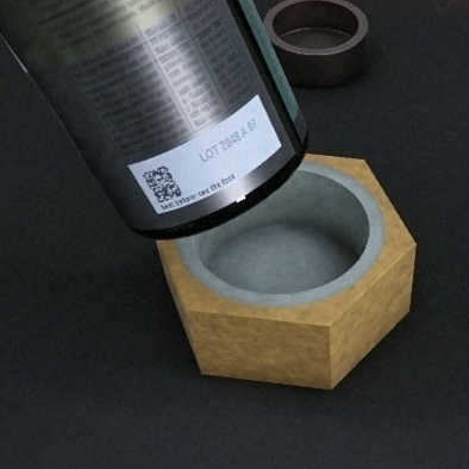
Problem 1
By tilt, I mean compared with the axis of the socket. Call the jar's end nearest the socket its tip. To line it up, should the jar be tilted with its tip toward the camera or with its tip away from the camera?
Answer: Tilt it 17.0° with its tip away from the camera.

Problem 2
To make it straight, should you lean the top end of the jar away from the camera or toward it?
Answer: toward

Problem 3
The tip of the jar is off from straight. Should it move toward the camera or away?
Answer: away

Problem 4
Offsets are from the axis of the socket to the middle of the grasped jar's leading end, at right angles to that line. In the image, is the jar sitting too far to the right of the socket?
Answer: No

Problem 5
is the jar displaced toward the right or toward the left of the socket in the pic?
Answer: toward the left

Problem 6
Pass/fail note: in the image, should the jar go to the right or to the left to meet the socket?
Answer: To the right

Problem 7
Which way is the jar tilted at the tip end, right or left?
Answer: Right

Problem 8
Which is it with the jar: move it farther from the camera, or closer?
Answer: Move it farther from the camera, 28.4 mm.
